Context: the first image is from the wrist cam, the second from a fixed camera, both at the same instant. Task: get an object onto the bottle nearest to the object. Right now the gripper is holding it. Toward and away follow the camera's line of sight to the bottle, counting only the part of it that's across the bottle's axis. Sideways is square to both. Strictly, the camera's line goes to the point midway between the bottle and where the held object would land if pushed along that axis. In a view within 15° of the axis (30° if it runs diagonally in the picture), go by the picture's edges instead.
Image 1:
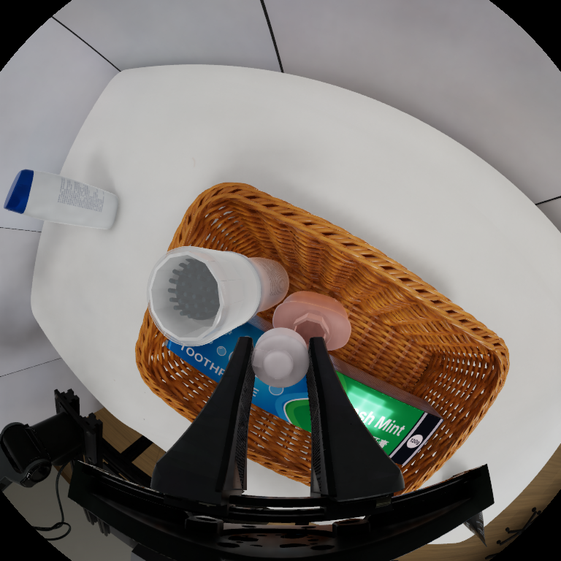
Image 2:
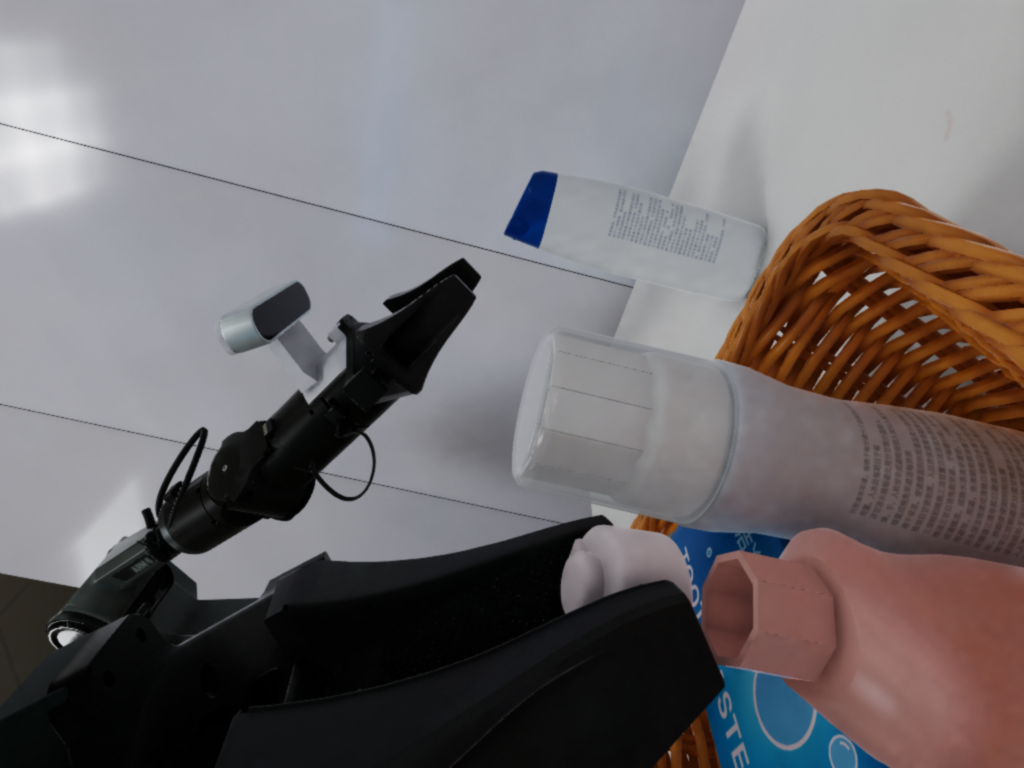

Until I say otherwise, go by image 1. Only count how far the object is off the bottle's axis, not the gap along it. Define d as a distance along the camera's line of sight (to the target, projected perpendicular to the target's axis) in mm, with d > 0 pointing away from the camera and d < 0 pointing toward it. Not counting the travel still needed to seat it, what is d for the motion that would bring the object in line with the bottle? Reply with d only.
-10.4
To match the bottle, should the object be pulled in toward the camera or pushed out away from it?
Pulled in
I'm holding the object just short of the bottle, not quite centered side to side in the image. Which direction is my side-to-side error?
Leftward.
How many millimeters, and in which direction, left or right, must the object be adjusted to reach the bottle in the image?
9.9 mm, right
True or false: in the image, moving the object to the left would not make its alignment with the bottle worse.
False
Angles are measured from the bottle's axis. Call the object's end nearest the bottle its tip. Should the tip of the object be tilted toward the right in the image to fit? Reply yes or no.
yes
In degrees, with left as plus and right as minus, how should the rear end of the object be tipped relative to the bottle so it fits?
+8°
